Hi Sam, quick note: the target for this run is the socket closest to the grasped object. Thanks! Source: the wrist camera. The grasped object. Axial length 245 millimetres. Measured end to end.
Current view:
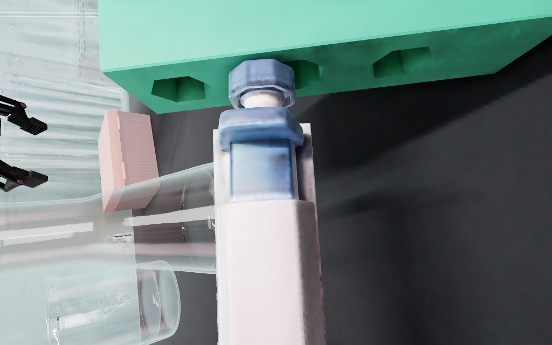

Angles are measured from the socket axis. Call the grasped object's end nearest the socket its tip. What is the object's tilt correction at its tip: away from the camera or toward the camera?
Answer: The tip needs 4° toward the camera.
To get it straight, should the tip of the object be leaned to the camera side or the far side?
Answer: Lean it 4° to the camera side.
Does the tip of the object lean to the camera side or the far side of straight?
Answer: It leans to the far side, by 4°.
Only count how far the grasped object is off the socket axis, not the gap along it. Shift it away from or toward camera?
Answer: Away
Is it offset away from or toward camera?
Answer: Toward
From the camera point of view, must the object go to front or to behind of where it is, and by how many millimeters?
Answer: To behind, 5.9 mm
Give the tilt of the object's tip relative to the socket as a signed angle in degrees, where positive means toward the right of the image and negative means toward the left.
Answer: +3°
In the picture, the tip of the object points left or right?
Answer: right
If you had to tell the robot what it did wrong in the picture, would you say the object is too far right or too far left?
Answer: I'd say it's too far left.
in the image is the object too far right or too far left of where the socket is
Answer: too far left
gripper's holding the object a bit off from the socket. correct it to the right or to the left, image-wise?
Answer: to the right
